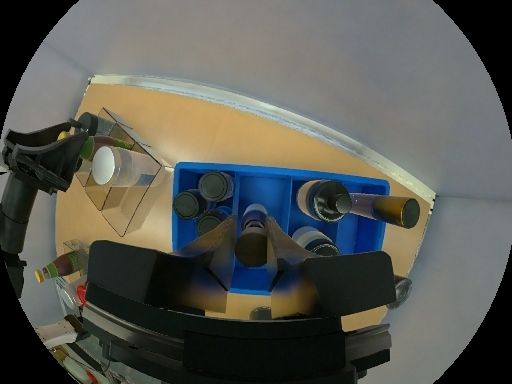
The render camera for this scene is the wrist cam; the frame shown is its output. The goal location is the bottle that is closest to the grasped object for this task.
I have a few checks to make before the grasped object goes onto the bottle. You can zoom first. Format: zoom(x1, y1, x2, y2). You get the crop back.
zoom(200, 180, 300, 280)
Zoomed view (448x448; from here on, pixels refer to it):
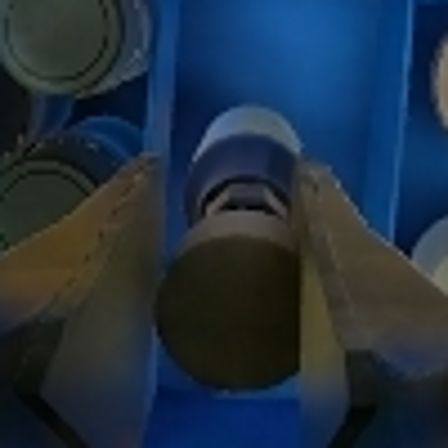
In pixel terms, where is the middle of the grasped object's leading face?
(243, 282)
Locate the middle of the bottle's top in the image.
(245, 240)
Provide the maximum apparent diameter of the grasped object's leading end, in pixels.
152
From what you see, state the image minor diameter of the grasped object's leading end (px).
142
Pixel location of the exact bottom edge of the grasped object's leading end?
(243, 351)
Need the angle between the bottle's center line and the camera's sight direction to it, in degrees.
15.0
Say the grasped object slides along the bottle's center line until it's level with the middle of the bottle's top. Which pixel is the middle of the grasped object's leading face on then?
(246, 226)
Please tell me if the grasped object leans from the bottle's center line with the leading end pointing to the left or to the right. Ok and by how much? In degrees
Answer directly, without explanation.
0.8° right
